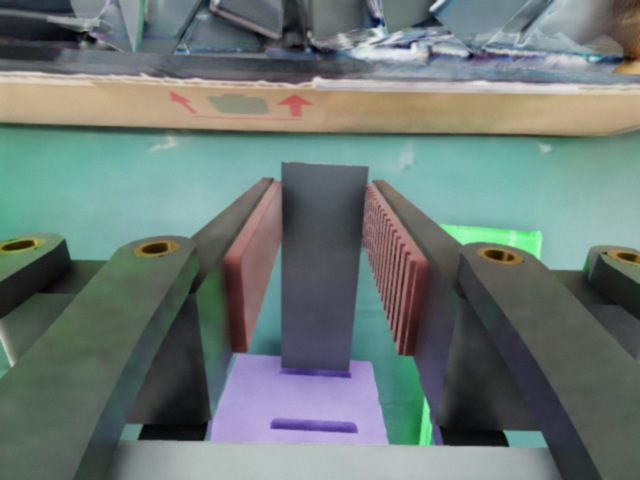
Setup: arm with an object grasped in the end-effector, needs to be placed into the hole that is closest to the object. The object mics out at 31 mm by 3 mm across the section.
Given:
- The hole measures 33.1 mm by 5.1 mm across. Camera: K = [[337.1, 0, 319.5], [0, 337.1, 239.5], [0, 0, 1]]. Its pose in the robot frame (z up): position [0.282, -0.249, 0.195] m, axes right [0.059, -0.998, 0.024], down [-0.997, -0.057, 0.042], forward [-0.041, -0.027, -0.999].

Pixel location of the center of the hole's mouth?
(315,372)
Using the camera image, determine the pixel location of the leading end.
(315,367)
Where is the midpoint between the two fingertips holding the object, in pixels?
(322,210)
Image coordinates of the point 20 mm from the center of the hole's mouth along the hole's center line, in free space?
(318,335)
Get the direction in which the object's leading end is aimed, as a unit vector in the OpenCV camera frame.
[-0.04, 0.92, 0.38]
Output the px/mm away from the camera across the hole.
1.5
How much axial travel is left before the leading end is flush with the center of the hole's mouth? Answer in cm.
0.30 cm
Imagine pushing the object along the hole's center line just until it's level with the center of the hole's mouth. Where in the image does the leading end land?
(314,372)
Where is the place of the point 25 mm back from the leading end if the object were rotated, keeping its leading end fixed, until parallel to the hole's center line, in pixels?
(318,319)
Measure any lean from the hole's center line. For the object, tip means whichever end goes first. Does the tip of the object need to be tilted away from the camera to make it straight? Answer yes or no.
no
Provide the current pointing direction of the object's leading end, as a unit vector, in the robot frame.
[-0.94, -0.02, -0.34]
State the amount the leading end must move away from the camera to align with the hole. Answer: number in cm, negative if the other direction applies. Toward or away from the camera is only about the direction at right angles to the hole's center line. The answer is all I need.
0.02
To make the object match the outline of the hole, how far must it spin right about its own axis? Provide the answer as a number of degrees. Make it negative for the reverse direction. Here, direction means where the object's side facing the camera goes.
1
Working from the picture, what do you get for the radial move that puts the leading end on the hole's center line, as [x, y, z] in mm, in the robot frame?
[0.1, -0.2, -0.2]
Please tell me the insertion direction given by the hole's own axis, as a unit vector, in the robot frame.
[-0.96, 0.00, -0.27]
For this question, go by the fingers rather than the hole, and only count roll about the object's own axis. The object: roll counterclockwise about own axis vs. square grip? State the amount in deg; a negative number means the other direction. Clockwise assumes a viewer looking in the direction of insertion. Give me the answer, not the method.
-1
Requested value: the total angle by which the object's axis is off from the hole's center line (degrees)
4
